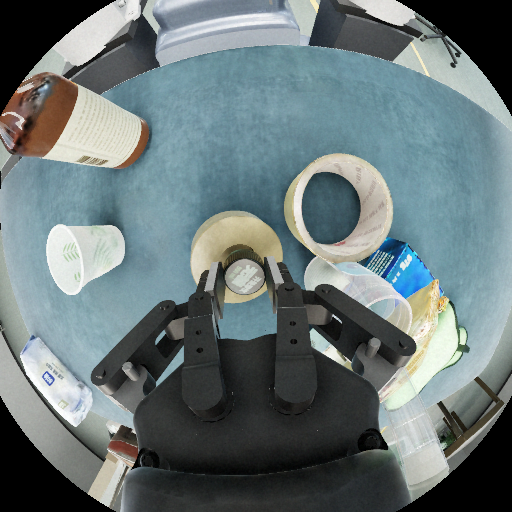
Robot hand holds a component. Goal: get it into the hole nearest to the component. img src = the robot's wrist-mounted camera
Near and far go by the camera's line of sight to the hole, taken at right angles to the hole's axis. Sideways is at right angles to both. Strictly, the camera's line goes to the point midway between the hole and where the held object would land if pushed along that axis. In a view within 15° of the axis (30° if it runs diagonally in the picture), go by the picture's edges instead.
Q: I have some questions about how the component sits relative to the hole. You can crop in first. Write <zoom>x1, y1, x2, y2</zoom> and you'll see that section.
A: <zoom>180, 200, 280, 300</zoom>
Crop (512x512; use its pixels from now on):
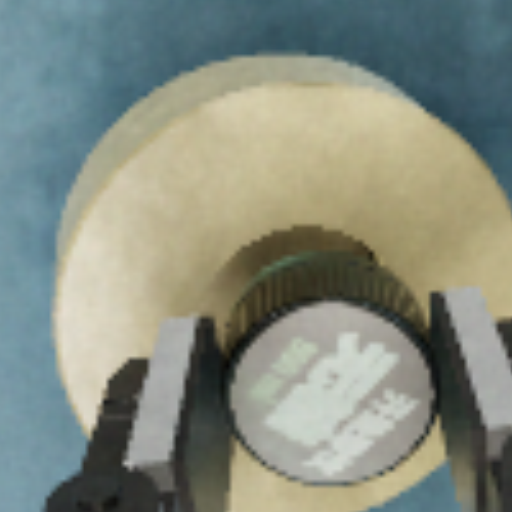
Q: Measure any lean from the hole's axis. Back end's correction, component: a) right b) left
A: a
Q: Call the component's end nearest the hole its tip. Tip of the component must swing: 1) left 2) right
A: 1
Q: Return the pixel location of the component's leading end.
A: (326, 345)
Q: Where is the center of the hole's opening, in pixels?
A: (301, 325)
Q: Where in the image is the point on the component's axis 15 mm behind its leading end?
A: (329, 395)
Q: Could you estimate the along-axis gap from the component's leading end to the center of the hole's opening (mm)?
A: 8.8 mm
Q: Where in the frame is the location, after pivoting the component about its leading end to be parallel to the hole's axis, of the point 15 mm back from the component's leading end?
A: (352, 390)
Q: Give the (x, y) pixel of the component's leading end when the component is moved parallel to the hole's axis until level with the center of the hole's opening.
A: (313, 322)
